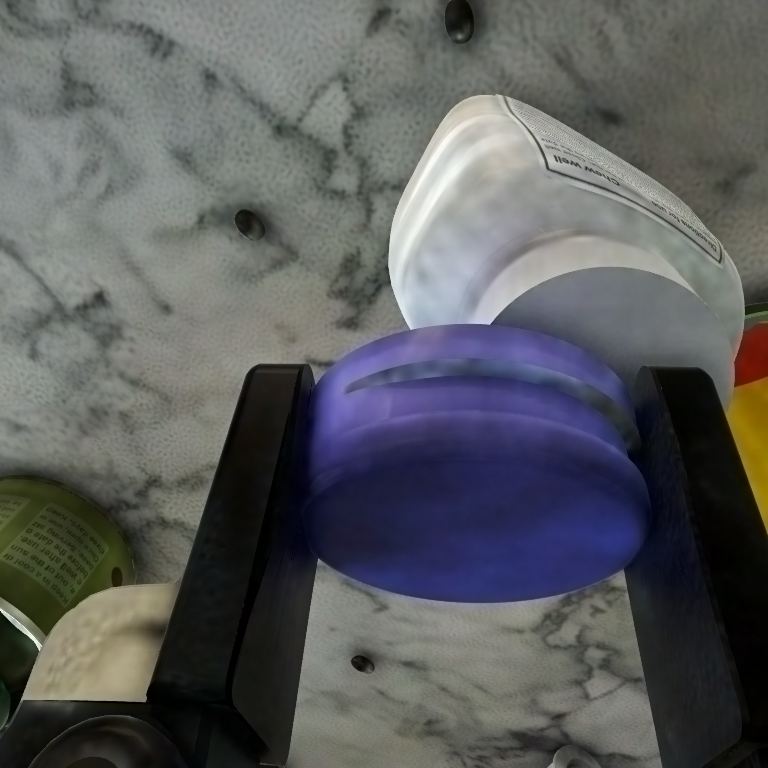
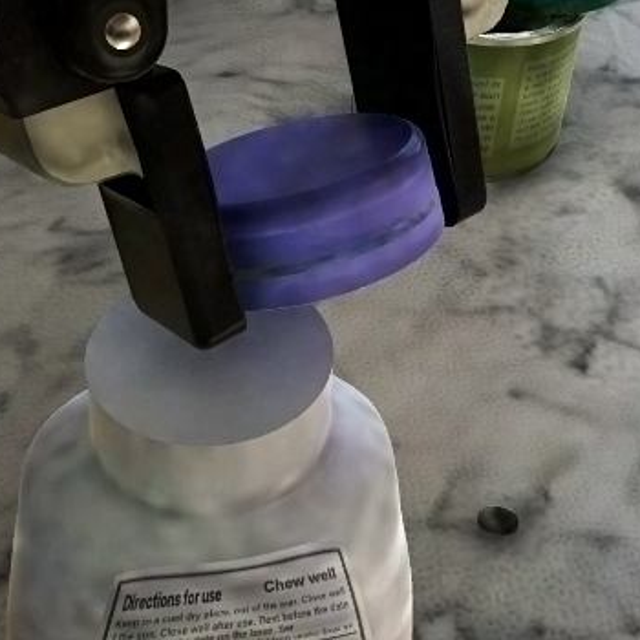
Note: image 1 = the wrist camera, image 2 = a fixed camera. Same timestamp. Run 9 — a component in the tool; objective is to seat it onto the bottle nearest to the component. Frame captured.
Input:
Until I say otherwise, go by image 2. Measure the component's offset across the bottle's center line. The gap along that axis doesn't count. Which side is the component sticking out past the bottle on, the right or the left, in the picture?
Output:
right
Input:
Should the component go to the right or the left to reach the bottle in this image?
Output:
The left
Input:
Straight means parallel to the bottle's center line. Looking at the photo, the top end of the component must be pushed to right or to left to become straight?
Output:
right
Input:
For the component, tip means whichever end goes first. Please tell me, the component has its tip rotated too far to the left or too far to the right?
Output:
Too far to the right.
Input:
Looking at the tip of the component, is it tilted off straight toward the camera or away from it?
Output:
Toward
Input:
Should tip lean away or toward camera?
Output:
away
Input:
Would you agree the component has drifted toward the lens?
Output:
No
